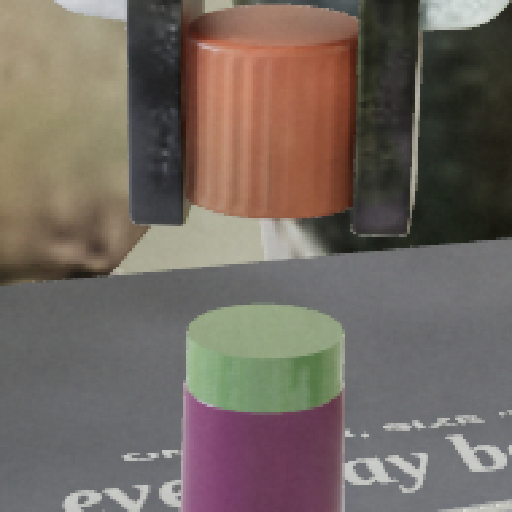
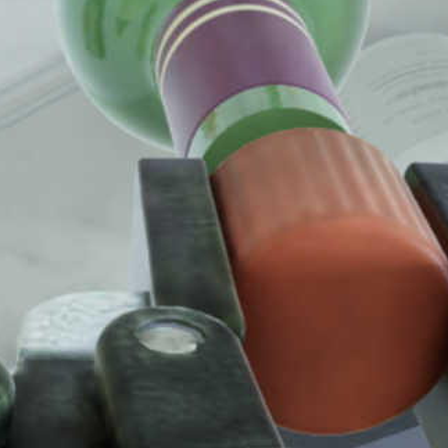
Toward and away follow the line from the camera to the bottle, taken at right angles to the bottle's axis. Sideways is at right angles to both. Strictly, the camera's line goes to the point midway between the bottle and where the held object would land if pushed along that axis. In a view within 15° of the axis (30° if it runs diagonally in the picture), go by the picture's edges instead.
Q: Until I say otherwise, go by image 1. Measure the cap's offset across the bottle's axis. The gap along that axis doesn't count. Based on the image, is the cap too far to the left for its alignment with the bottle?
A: No

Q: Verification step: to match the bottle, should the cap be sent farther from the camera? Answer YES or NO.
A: YES

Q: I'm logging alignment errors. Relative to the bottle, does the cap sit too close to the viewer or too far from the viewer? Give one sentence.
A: It sits too close to the viewer.

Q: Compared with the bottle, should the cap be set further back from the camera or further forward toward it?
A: Further back
